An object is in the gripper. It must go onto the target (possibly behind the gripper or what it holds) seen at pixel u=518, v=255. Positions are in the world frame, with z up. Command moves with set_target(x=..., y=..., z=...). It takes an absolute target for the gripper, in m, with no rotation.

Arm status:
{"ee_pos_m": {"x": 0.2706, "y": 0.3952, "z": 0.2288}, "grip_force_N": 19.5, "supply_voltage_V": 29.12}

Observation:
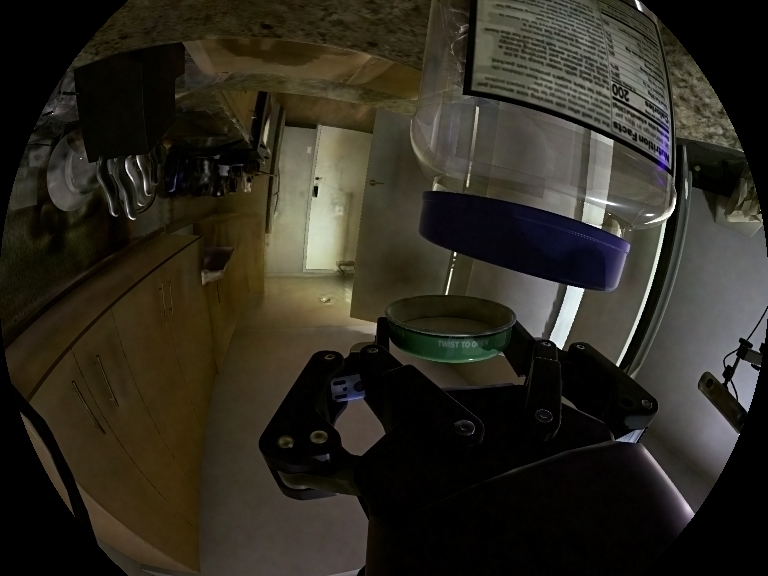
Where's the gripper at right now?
{"x": 0.2706, "y": 0.3952, "z": 0.2288}
